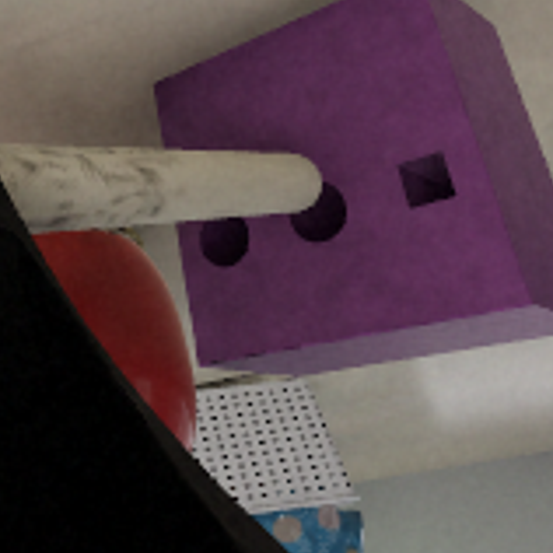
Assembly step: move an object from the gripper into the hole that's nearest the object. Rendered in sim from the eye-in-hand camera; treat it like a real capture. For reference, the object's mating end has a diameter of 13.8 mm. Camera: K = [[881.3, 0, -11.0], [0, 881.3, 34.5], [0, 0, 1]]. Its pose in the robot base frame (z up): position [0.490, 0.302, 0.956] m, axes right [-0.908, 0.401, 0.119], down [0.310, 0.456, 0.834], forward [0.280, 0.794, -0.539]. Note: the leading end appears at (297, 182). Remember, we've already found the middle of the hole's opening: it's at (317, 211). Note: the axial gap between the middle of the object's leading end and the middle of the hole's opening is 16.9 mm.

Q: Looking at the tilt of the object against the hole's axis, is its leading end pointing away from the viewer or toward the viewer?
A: away
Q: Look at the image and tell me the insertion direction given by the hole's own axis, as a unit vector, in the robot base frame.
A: [-0.41, 0.91, 0.00]
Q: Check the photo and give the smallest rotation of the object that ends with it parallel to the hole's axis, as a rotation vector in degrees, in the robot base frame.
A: [12, 5, 2]
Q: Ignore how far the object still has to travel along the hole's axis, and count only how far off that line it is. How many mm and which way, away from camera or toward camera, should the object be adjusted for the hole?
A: 2.5 mm away from the camera.
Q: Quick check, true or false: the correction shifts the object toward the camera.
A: False
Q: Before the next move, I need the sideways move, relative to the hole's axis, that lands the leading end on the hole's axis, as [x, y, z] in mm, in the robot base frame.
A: [4.7, 2.1, 2.5]
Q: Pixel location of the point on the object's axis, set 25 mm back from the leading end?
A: (249, 183)
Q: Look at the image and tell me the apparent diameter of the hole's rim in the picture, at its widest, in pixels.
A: 62
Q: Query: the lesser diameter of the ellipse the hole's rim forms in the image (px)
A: 57
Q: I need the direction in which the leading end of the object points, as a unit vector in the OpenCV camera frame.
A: [0.67, 0.11, 0.73]
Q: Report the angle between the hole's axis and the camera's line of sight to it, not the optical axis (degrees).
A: 30
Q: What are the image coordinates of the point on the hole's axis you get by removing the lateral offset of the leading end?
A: (281, 199)
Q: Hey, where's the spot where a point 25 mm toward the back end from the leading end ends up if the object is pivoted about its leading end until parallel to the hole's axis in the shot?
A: (238, 161)
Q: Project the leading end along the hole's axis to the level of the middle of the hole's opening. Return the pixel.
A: (331, 195)
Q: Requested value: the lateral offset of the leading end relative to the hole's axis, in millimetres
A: 5.8
